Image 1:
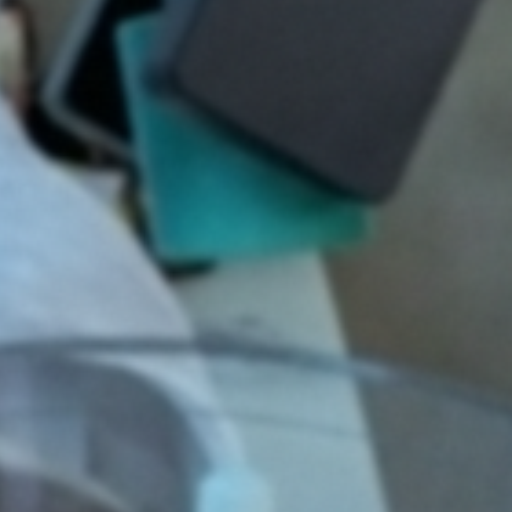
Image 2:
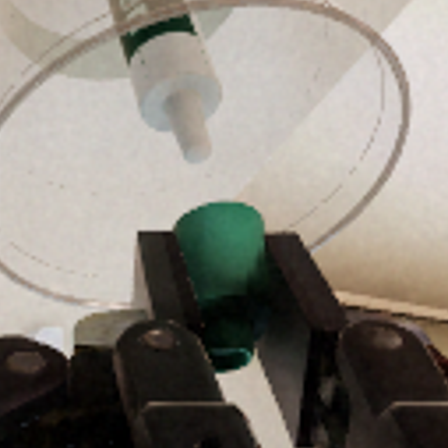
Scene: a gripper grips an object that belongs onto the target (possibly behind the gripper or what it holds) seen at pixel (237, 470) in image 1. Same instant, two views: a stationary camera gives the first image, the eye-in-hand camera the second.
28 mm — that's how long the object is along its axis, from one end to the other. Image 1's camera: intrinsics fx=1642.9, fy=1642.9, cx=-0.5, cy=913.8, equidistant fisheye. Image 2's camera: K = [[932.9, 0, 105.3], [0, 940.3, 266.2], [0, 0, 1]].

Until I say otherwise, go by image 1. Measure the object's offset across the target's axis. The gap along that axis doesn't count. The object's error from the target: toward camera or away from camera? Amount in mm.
Away from camera, 3 mm.
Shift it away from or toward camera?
Toward
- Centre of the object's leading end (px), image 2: [216, 226]
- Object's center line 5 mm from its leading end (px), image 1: [257, 194]
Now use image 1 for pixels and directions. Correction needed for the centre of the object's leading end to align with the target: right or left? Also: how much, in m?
Left, 0.002 m
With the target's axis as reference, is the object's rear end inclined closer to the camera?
No
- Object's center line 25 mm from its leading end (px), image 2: [223, 347]
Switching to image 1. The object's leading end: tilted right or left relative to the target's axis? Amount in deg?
Right, 9°
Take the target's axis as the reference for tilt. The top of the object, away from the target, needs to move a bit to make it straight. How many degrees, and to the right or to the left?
9° to the right
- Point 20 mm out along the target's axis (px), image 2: [227, 238]
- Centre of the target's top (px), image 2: [200, 159]
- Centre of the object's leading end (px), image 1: [264, 251]
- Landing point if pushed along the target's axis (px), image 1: [255, 458]
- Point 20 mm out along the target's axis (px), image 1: [246, 248]
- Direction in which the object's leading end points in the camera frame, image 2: [0.02, -0.85, 0.53]
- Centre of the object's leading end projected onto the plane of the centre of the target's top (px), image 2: [190, 150]
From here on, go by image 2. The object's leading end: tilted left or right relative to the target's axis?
Right
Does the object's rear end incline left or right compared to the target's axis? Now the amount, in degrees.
Left, 13°
